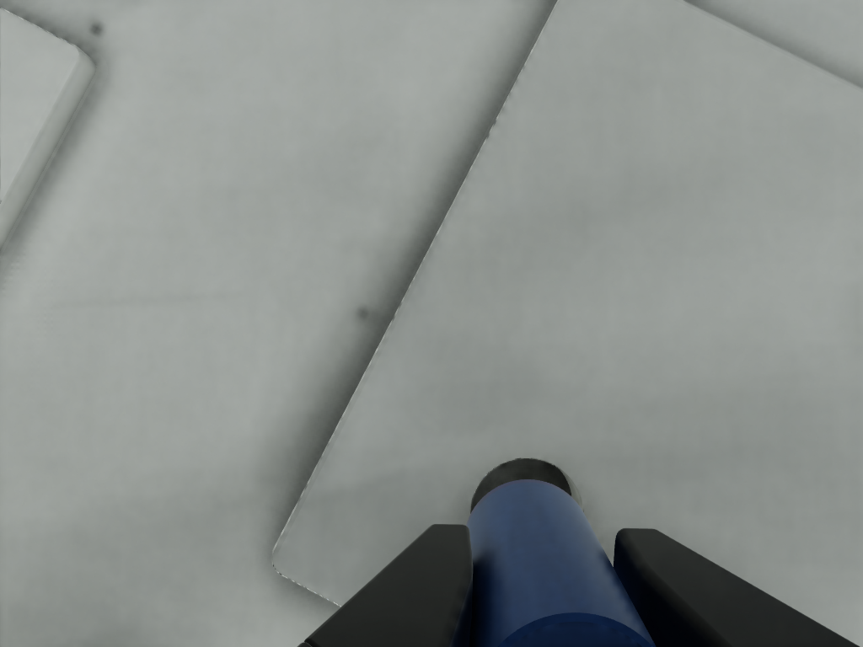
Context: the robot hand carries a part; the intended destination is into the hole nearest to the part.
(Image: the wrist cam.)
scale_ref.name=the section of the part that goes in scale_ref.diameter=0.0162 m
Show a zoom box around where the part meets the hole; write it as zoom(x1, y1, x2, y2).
zoom(340, 297, 690, 647)
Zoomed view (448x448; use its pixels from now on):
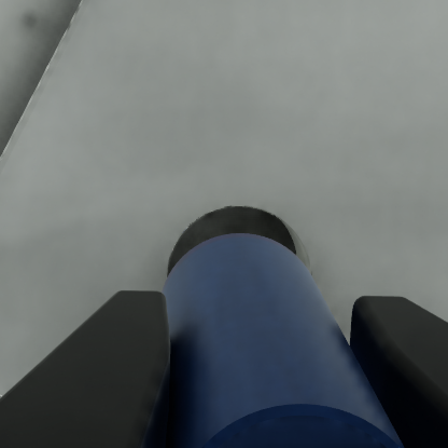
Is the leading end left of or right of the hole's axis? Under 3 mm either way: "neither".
neither
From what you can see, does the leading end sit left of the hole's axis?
yes
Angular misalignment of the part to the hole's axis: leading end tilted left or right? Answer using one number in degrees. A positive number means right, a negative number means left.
-1
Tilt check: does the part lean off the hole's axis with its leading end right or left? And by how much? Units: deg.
1 deg left
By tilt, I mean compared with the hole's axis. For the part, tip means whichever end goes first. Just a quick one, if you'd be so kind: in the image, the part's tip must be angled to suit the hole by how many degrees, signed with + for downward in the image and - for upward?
+6°
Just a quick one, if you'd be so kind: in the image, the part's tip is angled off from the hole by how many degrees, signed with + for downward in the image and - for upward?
-6°
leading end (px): (239, 311)
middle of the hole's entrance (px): (239, 279)
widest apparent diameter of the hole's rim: 146 px
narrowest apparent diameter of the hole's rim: 143 px
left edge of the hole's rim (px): (166, 278)
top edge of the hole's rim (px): (238, 205)
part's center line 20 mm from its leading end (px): (260, 376)
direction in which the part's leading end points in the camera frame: [0.01, -0.06, 1.00]
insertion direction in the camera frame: [0.02, 0.05, 1.00]
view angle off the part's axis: 16 deg
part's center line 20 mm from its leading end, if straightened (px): (256, 350)
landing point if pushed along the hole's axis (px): (225, 280)
